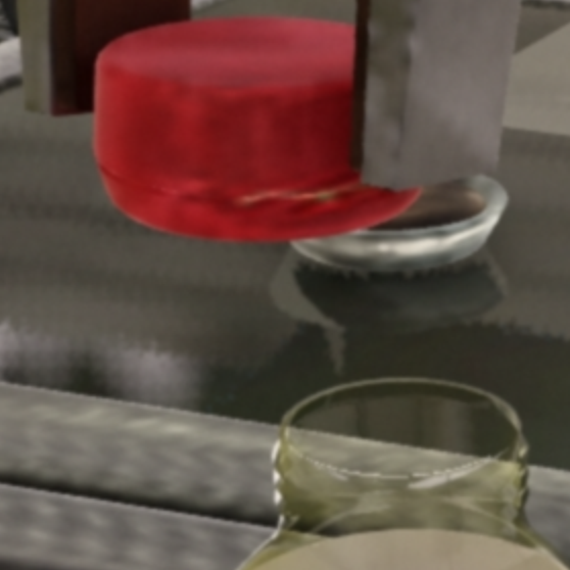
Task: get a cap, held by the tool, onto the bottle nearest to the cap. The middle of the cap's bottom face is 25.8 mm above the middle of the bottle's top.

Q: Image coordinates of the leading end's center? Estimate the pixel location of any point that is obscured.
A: (269, 194)
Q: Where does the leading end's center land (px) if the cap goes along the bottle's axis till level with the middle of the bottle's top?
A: (280, 386)
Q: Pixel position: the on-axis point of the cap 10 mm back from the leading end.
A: (263, 114)
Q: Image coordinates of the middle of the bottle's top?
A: (401, 425)
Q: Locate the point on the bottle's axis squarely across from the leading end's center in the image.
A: (396, 228)
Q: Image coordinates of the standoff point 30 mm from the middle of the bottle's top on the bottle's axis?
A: (395, 193)
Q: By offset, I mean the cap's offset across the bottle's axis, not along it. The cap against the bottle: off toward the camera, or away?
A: away
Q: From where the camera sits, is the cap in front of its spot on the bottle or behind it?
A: behind
